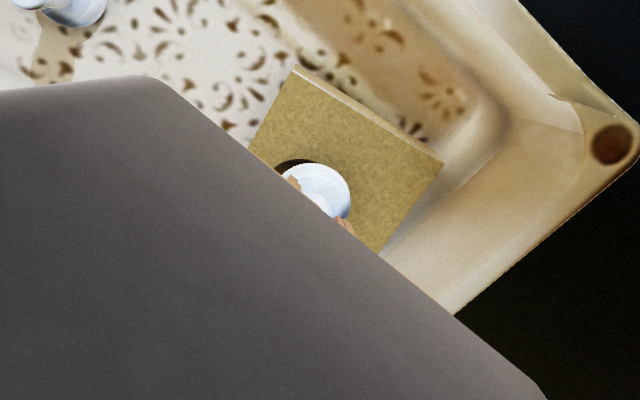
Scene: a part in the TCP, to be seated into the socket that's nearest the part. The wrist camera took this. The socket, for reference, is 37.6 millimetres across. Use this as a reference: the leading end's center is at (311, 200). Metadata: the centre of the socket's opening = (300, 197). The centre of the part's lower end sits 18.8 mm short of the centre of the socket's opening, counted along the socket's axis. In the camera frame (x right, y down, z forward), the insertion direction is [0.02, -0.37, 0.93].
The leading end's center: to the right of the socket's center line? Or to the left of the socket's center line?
right

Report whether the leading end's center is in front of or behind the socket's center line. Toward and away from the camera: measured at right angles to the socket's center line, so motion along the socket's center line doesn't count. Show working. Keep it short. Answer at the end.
Leading end at (311, 200), socket at (300, 197)
Gap along the axis ≈ 18.8 mm
Pushed straight in, it lands at (313, 185)
Its miss has a component of 13.4 px toward the viewer
Scale that way ≈ 1.98 px/mm
Offset = 13.4 / 1.98 = 6.8 mm
=> in front
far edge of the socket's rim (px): (295, 232)
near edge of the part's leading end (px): (316, 163)
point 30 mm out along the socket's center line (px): (295, 223)
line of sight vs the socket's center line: 22°
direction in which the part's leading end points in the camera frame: [0.03, -0.39, 0.92]
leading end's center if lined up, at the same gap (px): (297, 212)
